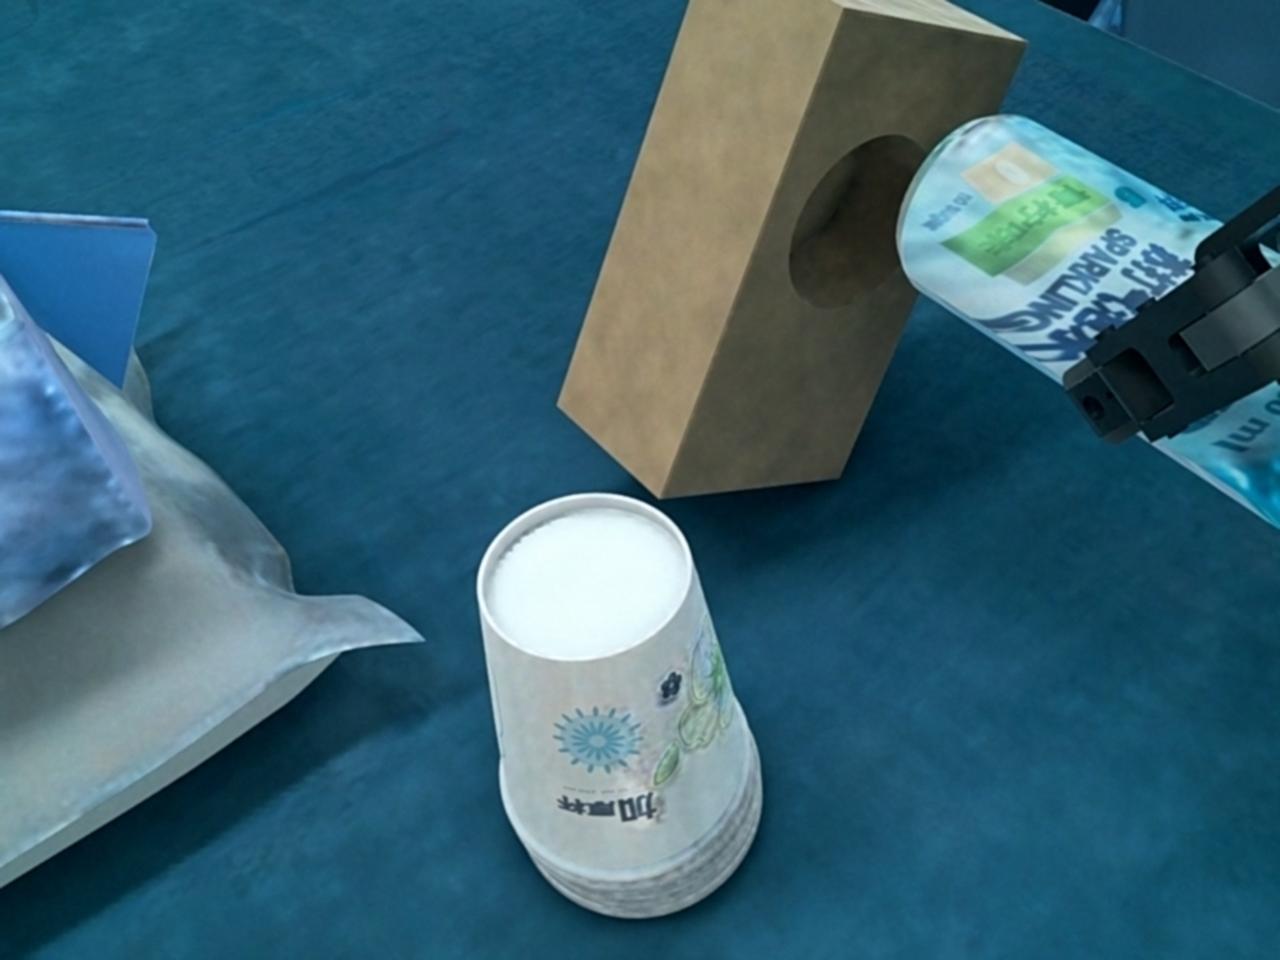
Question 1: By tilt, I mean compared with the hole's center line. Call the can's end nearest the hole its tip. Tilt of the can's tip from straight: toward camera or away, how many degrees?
Toward, 2°
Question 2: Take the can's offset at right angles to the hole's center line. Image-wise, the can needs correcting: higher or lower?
Lower
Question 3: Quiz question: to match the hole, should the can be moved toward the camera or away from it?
Toward it
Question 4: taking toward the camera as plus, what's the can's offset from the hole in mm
-4.0 mm
